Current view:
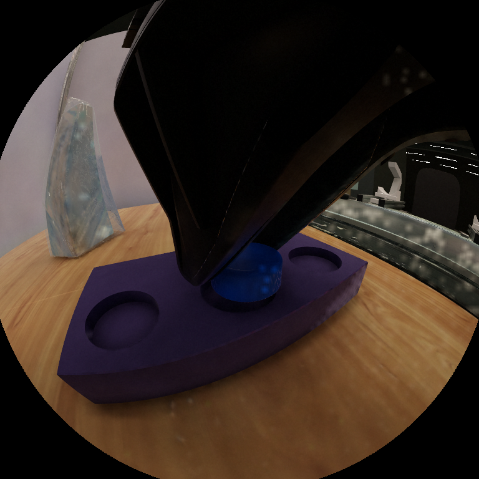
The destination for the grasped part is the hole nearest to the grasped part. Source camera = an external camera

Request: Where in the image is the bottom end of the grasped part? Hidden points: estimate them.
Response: (246, 279)
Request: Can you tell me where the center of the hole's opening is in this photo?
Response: (238, 285)
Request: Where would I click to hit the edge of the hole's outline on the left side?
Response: (200, 284)
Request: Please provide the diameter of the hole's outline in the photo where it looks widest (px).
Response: 77 px
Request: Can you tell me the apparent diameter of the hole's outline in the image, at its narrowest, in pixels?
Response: 46 px
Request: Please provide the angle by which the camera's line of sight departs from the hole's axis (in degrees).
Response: 54 degrees
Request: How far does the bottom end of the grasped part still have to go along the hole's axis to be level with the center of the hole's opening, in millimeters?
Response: 5.9 mm
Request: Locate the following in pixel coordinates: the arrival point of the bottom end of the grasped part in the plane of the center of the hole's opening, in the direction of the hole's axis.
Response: (246, 290)
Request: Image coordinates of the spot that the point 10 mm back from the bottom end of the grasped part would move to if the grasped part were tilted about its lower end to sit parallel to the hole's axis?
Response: (246, 259)
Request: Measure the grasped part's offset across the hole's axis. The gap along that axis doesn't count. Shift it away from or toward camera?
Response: Away
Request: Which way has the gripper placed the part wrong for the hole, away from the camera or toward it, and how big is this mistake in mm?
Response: Toward the camera, 3.5 mm.
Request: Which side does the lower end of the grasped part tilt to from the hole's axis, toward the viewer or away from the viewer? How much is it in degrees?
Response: 0 degrees
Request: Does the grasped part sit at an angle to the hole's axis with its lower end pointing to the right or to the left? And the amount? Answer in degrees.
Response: Right, 1 degree
